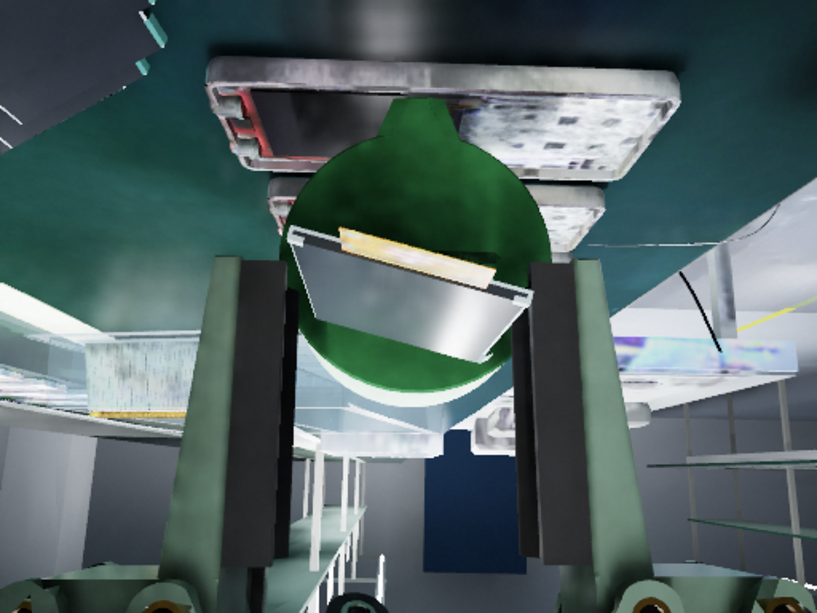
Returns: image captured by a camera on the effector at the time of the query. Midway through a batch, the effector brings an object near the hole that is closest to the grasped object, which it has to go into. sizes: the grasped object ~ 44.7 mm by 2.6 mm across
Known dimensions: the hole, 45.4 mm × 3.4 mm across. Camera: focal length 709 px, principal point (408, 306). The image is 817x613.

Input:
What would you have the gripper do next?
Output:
Roll the object 14° counterclockwise, as seen from its rear end. Move the object 4 mm right and 23 mm toward the top of the picture. Then slide it straight in.

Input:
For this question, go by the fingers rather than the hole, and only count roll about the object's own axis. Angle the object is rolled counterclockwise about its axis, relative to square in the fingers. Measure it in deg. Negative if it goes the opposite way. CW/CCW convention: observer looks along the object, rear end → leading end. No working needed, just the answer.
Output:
-15

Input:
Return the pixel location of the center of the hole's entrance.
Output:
(416, 256)

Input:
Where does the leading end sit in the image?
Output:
(401, 337)

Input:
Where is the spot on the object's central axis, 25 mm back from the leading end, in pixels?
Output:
(404, 314)

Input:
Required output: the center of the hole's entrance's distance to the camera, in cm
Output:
19.0 cm

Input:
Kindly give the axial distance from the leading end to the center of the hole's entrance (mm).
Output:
6 mm

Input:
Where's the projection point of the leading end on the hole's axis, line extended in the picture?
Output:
(417, 249)

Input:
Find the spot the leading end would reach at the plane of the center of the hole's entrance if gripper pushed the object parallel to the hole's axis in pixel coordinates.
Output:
(400, 342)
